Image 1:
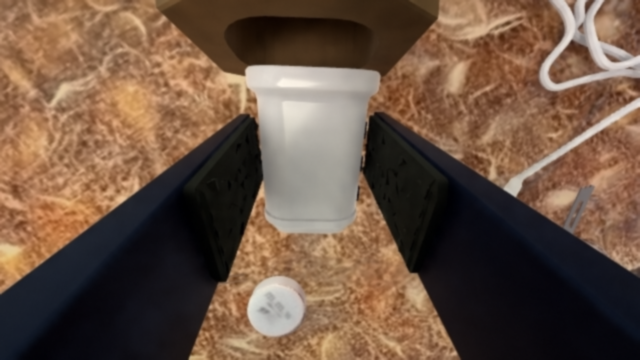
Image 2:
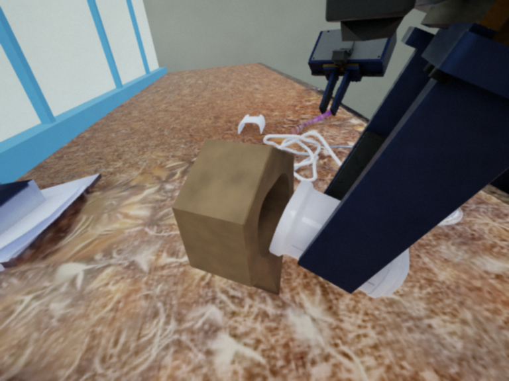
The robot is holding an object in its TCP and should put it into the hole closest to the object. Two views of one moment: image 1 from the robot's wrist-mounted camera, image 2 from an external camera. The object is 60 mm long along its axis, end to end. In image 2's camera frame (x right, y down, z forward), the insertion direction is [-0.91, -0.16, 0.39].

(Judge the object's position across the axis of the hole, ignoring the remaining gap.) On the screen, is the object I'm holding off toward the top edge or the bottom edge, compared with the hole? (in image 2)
top
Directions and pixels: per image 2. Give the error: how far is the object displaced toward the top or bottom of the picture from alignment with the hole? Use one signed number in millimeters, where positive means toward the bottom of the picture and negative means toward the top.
-0.9 mm
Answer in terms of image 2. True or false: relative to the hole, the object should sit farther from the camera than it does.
False
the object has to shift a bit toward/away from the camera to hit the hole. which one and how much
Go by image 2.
toward, 3.7 mm
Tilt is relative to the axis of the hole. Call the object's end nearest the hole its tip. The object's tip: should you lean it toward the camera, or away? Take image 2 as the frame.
away
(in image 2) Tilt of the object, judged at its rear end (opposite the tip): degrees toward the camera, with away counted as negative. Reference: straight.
-10°
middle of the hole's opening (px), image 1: (303, 53)
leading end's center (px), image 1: (313, 71)
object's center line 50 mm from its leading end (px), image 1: (310, 200)
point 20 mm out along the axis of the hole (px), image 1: (303, 114)
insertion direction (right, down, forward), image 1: [0.01, -0.99, -0.11]
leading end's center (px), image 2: (286, 214)
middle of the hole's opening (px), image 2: (275, 213)
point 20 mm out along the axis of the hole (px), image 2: (312, 221)
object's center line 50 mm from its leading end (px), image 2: (377, 256)
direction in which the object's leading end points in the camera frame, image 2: [-0.89, -0.40, 0.23]
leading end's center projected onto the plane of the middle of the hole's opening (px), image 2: (277, 212)
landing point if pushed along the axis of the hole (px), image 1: (313, 55)
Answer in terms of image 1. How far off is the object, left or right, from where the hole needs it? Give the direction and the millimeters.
3.5 mm right
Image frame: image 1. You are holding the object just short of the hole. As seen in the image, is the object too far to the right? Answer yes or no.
Yes
